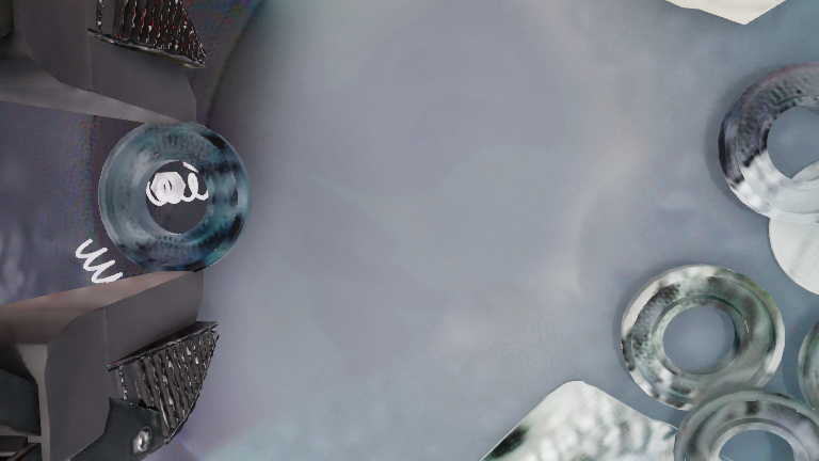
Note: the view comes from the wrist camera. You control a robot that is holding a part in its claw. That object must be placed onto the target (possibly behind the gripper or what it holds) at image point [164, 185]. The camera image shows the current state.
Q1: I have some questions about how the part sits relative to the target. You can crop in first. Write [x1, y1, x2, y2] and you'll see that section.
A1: [90, 60, 310, 280]
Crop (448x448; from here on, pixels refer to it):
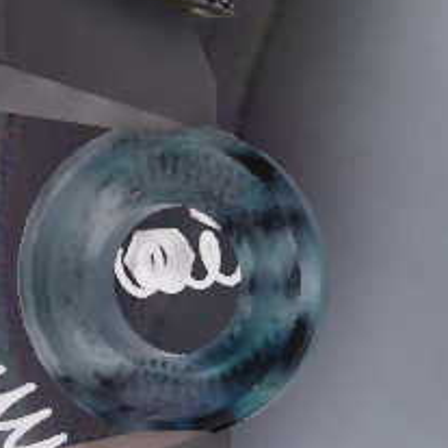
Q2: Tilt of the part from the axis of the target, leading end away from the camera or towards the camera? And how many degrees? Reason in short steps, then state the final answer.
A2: If it were straight, the part would be seen about 28° from end-on
It's seen about 27° from end-on
Its back end leans 28 - 27 = 1° towards the camera, so its leading end points away from the camera
Answer: 1 degree away
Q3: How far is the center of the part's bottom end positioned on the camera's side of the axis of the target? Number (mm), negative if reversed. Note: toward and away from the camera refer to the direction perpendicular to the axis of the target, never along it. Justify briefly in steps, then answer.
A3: Leading end at (184, 280), target at (151, 256)
Gap along the axis ≈ 6.0 mm
Pushed straight on, it lands at (202, 279)
Its miss has a component of 49.6 px towards the camera
Scale that way ≈ 5.91 px/mm
Offset = 49.6 / 5.91 = 8.4 mm
Answer: +8.4
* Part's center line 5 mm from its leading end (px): (167, 280)
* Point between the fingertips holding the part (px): (211, 279)
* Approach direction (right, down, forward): [0.12, -0.08, 0.99]
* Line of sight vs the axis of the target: 29 degrees
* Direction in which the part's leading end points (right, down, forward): [0.10, -0.05, 0.99]
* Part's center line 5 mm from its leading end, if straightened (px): (167, 281)
